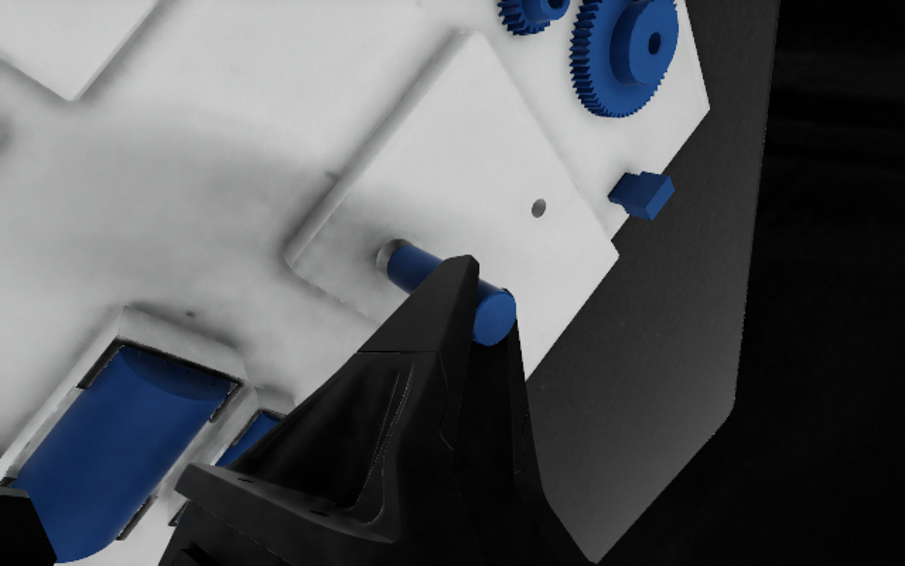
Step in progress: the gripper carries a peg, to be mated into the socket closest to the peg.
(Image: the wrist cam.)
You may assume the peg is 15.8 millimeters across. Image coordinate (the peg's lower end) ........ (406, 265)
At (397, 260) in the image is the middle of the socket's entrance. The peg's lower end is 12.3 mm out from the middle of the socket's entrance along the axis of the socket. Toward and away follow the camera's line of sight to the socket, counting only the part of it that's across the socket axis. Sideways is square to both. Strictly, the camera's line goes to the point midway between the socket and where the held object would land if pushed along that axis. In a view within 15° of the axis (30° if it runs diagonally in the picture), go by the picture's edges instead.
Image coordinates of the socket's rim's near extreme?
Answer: (381, 248)
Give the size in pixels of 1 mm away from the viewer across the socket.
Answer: 2.2
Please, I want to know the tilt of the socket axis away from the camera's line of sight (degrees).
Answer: 32
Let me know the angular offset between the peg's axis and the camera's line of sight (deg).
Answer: 34
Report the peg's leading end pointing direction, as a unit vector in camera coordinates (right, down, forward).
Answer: [-0.57, -0.32, 0.75]
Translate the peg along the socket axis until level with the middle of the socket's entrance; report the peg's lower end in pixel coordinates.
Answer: (392, 254)
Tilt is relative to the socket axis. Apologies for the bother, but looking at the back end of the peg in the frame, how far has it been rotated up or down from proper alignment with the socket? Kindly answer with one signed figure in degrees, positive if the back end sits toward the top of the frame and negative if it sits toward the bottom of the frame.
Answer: +4°
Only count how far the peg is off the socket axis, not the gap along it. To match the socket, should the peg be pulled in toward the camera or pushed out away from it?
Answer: Pushed out
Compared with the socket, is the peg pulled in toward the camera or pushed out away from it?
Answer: Pulled in
